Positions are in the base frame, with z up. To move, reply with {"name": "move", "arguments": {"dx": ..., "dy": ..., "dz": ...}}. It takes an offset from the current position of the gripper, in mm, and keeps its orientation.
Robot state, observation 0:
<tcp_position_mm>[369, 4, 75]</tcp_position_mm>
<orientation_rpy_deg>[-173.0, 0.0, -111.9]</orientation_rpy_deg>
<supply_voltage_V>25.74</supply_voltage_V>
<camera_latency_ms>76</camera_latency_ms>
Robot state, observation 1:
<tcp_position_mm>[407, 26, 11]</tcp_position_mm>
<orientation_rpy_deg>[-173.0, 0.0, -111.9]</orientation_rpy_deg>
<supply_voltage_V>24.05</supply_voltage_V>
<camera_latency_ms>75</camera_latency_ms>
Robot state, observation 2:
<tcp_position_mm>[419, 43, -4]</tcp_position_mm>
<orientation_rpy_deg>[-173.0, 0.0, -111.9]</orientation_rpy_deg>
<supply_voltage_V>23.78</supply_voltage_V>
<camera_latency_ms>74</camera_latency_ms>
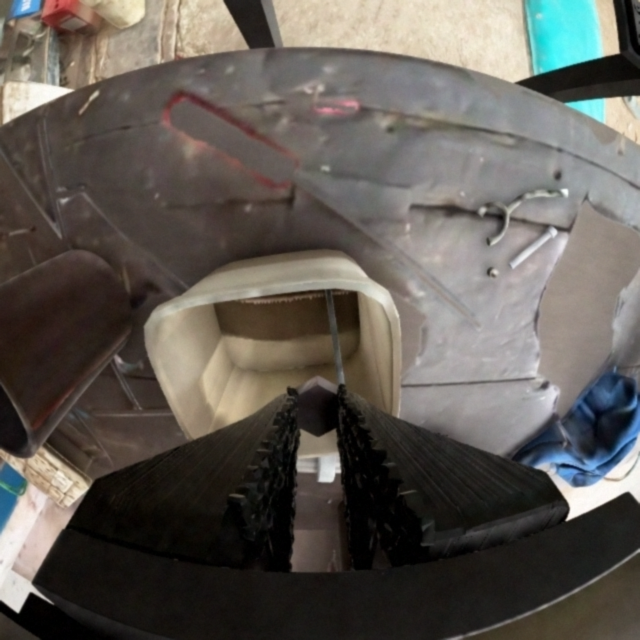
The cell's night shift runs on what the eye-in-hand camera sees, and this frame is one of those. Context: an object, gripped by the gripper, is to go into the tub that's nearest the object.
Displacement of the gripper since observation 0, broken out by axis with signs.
[50, 39, -79]
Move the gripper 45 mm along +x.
{"name": "move", "arguments": {"dx": 45, "dy": 0, "dz": 0}}
